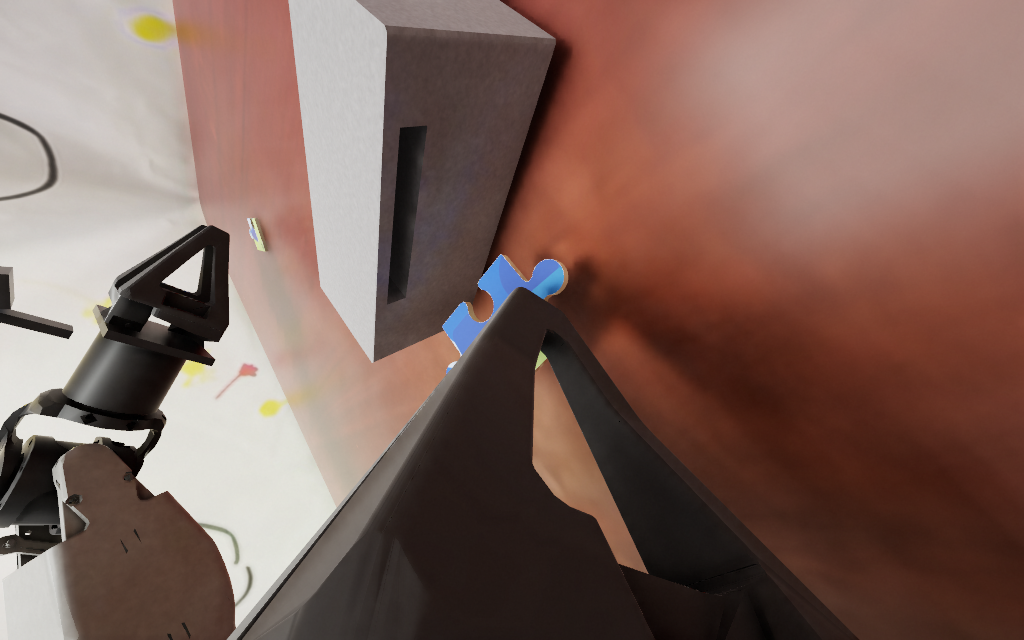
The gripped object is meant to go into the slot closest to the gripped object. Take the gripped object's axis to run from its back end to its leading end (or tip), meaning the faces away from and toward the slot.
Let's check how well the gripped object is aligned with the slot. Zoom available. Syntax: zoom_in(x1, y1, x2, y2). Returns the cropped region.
zoom_in(190, 30, 590, 430)
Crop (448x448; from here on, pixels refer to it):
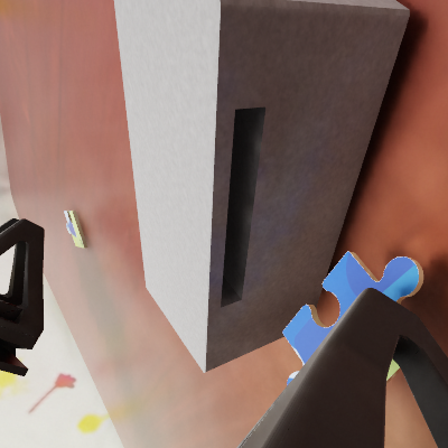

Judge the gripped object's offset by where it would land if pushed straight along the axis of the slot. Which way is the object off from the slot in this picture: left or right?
right

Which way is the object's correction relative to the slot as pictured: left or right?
Left

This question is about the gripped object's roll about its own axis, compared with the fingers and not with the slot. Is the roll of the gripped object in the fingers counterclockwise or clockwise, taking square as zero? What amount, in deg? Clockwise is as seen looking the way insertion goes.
5° clockwise

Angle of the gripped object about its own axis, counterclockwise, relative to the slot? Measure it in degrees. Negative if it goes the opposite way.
-27

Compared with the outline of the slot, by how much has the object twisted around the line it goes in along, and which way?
Clockwise, 27°.

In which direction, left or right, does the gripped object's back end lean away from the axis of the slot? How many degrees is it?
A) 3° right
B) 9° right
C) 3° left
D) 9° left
C

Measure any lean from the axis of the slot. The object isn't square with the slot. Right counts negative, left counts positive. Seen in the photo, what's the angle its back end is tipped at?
3°

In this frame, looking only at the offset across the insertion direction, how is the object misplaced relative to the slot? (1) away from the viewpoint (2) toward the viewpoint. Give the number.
1

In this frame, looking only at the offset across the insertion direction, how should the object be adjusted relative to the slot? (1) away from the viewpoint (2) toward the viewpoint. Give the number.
2

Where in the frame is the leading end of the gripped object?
(316, 293)

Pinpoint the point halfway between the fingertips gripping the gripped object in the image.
(351, 350)

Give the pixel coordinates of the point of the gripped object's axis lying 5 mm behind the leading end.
(327, 307)

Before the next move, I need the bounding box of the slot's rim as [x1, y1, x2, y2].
[220, 106, 266, 307]

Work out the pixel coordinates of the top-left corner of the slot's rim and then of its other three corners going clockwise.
(235, 109), (266, 106), (241, 299), (220, 307)

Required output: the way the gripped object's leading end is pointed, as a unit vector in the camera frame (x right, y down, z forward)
[-0.58, -0.74, 0.35]

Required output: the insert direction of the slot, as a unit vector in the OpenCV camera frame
[-0.62, -0.70, 0.35]

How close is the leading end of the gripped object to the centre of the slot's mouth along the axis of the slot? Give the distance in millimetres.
14.2 mm

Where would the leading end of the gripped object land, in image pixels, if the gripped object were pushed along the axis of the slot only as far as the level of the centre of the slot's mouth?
(284, 257)
